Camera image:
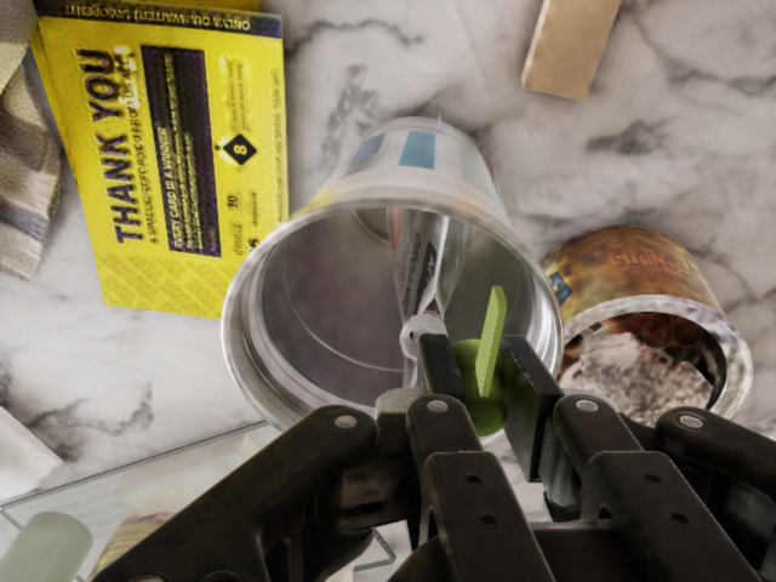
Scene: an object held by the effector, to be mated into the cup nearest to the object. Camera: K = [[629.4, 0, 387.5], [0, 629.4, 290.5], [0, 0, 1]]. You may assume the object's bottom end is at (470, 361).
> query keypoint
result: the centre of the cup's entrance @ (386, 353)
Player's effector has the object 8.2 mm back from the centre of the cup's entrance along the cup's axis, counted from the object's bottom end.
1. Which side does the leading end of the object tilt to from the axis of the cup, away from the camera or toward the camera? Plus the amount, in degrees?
0°
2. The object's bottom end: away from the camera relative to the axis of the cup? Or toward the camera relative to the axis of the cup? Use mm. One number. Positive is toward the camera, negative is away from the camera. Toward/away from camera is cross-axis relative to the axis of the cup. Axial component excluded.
6.6
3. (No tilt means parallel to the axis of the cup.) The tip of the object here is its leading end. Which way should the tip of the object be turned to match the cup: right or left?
Right
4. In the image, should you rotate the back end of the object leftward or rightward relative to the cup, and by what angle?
Leftward, 6°
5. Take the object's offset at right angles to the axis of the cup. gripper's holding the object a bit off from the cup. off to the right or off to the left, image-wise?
to the right
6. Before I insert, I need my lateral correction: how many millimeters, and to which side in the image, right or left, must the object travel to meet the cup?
23.3 mm, left
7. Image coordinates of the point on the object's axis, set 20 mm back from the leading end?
(480, 414)
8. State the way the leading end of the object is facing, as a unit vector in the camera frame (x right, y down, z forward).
[0.00, -0.54, 0.84]
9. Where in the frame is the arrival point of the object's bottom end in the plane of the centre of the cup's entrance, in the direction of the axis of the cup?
(470, 343)
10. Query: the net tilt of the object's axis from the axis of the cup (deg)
6°
